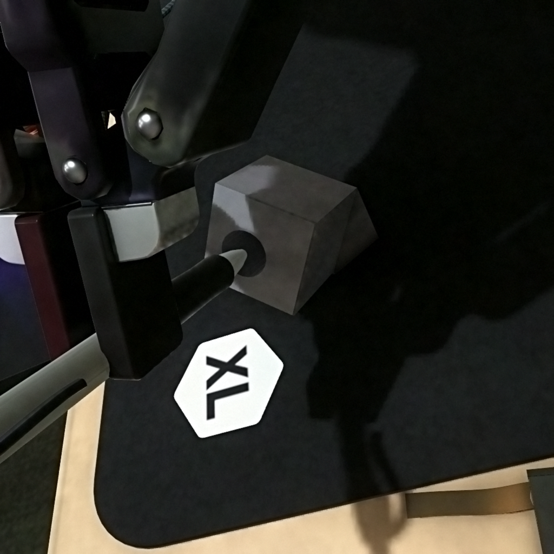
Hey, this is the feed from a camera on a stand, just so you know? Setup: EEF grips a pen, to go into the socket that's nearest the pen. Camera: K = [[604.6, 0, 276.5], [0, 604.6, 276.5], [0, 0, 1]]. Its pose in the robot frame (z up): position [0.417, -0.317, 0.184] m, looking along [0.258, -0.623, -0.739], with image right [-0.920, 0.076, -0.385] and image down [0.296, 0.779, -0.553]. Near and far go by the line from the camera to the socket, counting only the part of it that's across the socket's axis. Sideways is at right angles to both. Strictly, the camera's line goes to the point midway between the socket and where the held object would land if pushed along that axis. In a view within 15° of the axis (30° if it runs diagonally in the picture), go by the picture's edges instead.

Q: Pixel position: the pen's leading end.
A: (242, 254)

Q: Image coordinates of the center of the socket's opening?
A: (243, 254)

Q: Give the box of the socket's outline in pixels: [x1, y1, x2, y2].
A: [221, 230, 266, 277]

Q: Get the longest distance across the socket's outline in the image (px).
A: 51

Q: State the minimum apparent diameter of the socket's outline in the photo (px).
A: 40

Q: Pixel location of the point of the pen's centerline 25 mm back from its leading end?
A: (206, 280)

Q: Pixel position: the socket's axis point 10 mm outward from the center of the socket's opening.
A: (228, 265)

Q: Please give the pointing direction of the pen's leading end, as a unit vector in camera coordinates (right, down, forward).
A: [0.37, -0.33, 0.87]

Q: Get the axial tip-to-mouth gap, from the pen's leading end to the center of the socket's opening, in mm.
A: 1

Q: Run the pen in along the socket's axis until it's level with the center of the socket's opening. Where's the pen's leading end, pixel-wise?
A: (243, 253)

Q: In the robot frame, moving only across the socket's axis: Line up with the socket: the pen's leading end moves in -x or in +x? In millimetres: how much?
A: 0 mm

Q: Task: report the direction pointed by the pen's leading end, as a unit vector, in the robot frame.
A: [-0.21, -0.77, -0.60]

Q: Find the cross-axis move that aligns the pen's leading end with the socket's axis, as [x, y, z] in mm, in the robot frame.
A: [0.1, 0.1, -0.2]

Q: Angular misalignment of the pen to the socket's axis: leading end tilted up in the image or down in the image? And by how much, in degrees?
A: 1° down

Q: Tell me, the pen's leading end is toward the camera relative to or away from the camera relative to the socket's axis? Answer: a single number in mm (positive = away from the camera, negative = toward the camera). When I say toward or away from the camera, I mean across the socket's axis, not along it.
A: 0

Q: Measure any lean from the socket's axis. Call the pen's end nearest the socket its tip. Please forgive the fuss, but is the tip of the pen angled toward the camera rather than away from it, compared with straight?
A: No

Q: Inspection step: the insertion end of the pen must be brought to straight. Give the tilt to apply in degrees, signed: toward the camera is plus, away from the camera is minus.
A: 7°
